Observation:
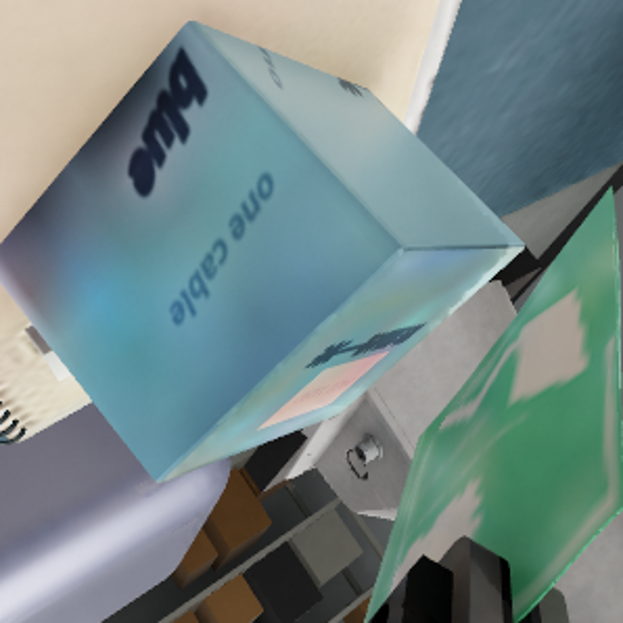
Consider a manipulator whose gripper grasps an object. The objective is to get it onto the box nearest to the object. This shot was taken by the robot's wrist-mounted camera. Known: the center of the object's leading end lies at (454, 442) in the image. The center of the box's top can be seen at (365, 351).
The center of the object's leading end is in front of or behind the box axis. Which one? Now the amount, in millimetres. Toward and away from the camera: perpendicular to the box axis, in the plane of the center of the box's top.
Hard to tell from this view: probably between 23.0 mm in front and 13.0 mm in front. I'd look again from closer, or from another side.

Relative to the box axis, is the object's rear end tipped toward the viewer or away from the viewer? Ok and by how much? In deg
away, 16 degrees

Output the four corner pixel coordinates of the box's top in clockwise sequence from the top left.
(154, 487), (409, 243), (528, 246), (339, 416)

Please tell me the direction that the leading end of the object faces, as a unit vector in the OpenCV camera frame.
[-0.86, -0.50, -0.05]

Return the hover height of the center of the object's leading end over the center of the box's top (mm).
29.7 mm

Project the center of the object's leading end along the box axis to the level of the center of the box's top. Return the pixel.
(366, 324)
